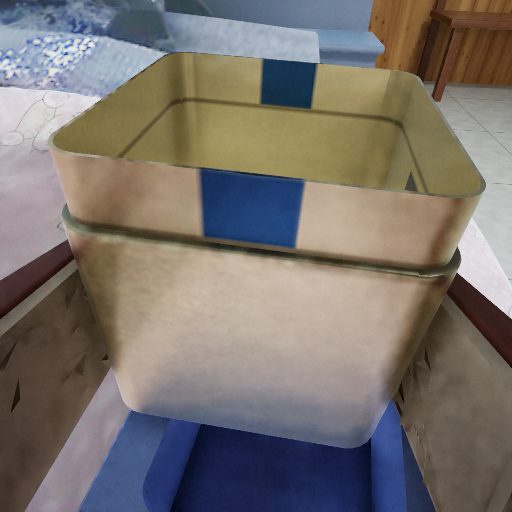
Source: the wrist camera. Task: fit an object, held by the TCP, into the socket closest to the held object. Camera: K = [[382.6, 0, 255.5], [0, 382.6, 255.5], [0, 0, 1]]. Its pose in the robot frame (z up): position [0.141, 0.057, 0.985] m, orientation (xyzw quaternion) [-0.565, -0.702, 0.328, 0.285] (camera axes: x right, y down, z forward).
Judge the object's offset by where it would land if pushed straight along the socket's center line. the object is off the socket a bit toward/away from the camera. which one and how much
away, 12.2 mm
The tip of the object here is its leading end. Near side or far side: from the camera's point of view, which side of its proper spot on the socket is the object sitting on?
Far side
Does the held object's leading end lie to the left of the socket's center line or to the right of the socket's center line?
Left
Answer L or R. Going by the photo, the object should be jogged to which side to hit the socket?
R
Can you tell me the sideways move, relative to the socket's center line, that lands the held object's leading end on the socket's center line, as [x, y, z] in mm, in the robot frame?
[11.5, 8.9, 0.0]
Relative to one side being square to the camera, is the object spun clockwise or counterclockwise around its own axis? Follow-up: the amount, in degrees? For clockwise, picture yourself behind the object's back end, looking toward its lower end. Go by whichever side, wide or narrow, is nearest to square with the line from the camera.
Clockwise, 5°
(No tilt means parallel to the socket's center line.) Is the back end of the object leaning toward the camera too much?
Yes
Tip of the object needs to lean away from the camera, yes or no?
No
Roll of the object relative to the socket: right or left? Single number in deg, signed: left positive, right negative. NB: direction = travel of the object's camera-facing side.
-4
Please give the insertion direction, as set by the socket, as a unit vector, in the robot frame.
[0.00, 0.00, -1.00]
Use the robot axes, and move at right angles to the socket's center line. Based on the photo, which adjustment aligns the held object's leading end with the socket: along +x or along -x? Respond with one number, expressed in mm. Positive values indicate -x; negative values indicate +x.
-11.5
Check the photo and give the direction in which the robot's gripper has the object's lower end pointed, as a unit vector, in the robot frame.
[-0.02, -0.02, -1.00]
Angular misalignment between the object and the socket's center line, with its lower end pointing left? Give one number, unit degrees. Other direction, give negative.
+1
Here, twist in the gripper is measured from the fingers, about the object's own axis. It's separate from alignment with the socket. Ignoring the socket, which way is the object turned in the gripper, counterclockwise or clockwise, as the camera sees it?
It's turned clockwise in the gripper.
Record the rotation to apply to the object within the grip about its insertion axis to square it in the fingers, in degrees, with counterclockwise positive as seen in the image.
+5°
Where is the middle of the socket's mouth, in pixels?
(286, 417)
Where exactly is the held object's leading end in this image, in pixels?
(259, 328)
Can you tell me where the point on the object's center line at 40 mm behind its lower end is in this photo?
(272, 161)
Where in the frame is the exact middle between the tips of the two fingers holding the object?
(254, 294)
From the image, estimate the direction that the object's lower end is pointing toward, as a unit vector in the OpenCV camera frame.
[-0.05, 0.76, 0.64]
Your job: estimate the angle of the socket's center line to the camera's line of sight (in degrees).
29°
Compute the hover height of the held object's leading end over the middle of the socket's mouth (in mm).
13.9 mm
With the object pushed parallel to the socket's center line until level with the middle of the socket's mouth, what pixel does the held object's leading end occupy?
(257, 366)
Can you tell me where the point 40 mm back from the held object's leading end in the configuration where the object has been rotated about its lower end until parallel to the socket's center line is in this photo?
(268, 157)
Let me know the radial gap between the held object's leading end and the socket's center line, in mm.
14.5 mm
